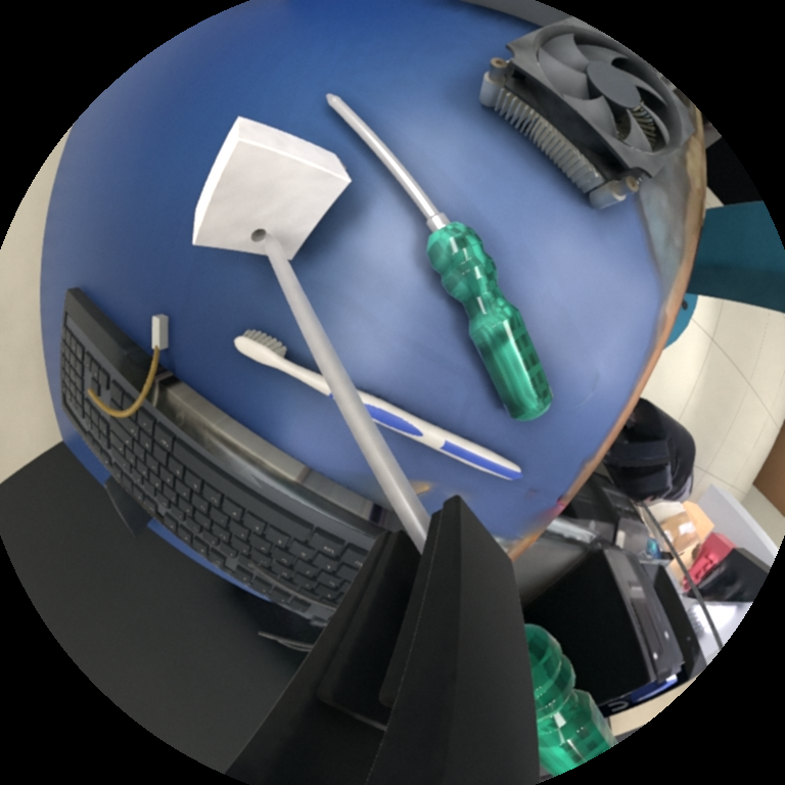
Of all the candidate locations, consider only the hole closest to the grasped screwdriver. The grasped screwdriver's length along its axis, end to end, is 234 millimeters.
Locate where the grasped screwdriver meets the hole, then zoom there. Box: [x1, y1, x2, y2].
[220, 190, 330, 300]
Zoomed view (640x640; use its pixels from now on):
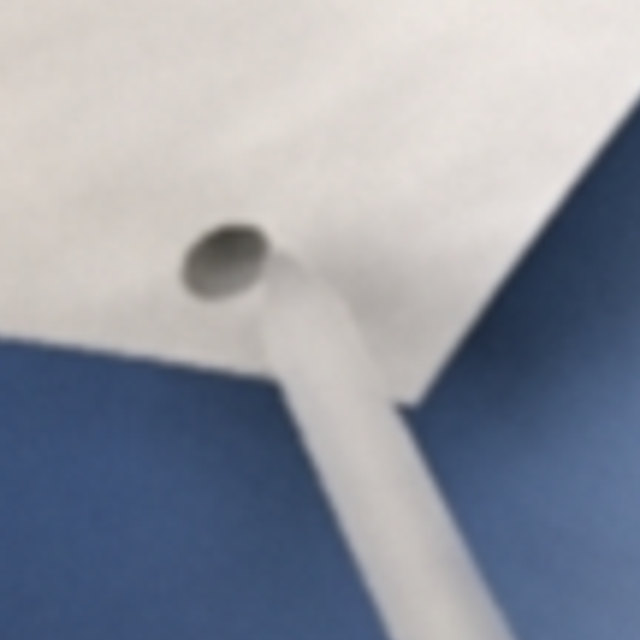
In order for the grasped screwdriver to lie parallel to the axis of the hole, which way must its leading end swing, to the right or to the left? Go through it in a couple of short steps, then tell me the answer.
Leading end at (274, 261)
30 mm back along its center line: (387, 486)
If it were straight, that would be at (337, 562)
The difference has a component of 62.0 px to the right
At about 16.59 px/mm, that's 62.0 / 16.59 = 3.7 mm
Its tail end leans asin(3.7 / 30) = 7° that way, so its leading end points to the left
Answer: Right
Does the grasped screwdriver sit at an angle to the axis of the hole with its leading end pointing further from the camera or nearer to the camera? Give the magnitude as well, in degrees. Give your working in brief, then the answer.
Leading end at (274, 261)
30 mm back along its center line: (387, 486)
If it were straight, that would be at (337, 562)
The difference has a component of 53.8 px nearer to the camera
At about 10.65 px/mm, that's 53.8 / 10.65 = 5.1 mm
Its tail end leans asin(5.1 / 30) = 10° that way, so its leading end points further from the camera
Answer: Further, 10 deg
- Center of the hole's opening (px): (226, 262)
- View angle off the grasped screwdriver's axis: 31 deg
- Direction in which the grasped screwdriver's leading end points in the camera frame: [-0.50, -0.80, 0.33]
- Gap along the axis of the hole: 1.5 mm
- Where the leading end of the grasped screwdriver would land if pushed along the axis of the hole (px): (272, 248)
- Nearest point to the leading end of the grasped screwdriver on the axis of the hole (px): (228, 275)
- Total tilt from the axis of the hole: 12 deg
